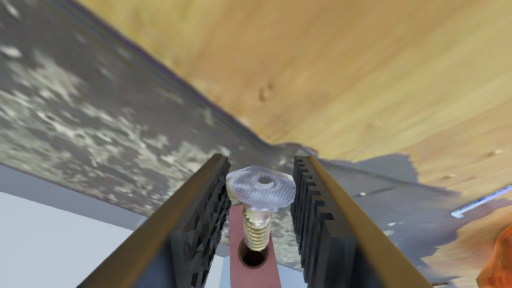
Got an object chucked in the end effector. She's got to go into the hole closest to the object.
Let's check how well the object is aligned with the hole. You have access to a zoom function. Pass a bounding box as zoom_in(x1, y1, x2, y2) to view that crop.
zoom_in(180, 158, 310, 288)
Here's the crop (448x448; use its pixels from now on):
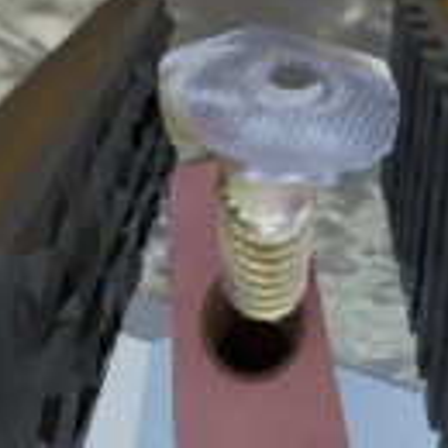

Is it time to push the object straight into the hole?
Not yet. Move the object 0.0021 m to the left and 0.0016 m further from the camera. Then slide it straight in.

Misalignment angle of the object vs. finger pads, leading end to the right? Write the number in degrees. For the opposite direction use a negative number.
-1

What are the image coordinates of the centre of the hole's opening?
[252, 319]

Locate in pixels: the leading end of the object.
[264, 277]

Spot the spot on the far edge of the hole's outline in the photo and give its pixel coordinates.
[251, 269]

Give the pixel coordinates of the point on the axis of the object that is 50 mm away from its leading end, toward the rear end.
[267, 62]

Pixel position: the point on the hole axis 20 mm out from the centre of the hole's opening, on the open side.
[250, 273]

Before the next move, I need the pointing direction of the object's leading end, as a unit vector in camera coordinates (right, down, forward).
[0.00, 0.75, 0.66]

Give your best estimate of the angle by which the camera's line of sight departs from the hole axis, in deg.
17°

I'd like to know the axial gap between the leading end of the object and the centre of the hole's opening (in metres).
0.0226 m

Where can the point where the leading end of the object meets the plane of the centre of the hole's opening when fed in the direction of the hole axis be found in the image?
[265, 329]
